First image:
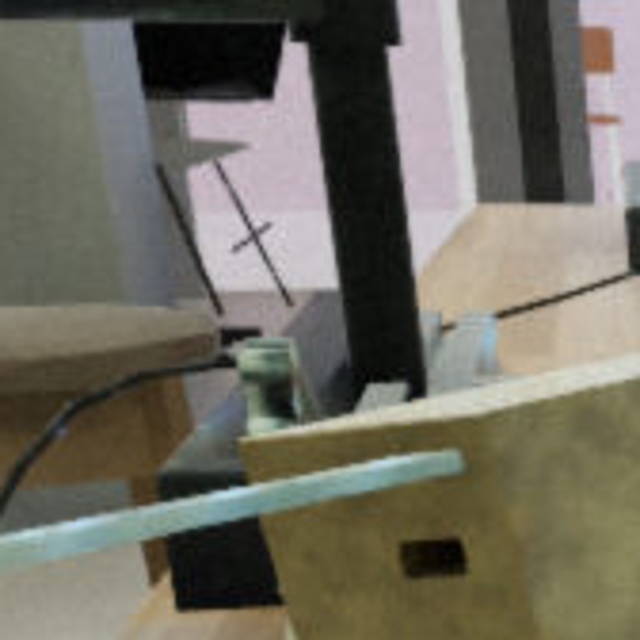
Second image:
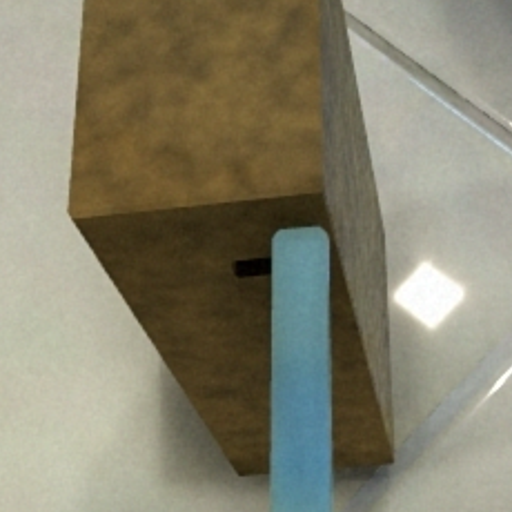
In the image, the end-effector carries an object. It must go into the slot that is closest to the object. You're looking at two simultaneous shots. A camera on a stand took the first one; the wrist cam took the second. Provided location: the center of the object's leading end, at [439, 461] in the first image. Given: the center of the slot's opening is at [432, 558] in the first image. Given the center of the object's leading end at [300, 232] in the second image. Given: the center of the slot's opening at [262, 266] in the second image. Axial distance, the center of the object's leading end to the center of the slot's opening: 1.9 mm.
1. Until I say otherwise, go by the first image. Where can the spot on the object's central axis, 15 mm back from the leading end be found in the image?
[221, 513]

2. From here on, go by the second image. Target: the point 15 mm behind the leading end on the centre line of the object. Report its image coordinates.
[300, 387]

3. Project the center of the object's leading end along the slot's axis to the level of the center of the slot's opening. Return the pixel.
[300, 214]

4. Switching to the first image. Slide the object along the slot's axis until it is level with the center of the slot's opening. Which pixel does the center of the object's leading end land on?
[463, 455]

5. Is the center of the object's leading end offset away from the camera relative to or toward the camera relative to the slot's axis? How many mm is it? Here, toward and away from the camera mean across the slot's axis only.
Toward, 5.8 mm

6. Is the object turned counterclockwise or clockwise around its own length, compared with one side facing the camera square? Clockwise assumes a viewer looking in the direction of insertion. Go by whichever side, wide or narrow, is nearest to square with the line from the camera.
Clockwise

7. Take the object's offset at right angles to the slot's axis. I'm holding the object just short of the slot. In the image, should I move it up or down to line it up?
down

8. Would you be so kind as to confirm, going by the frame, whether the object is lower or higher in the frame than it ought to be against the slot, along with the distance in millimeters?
Higher, 5.7 mm

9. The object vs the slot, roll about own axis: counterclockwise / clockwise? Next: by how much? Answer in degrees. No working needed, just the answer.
Clockwise, 1 deg

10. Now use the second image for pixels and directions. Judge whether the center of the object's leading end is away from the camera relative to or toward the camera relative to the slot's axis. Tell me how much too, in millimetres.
Toward, 7.4 mm
